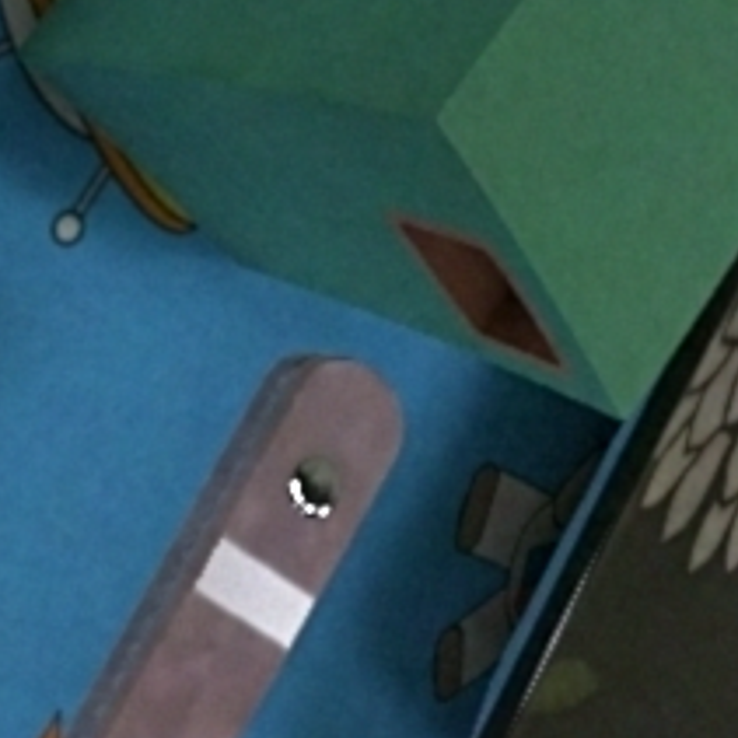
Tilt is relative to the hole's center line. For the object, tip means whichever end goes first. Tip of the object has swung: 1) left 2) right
1
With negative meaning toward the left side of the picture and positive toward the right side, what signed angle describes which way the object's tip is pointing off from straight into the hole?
-6.7°
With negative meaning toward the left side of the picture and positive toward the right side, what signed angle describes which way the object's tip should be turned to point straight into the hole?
+6.7°
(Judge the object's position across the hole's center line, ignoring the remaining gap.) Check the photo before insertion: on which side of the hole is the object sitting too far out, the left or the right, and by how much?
The left, 5 mm
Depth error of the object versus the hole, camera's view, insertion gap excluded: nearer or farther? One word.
farther
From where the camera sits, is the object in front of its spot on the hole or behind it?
behind
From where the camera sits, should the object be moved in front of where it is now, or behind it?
in front
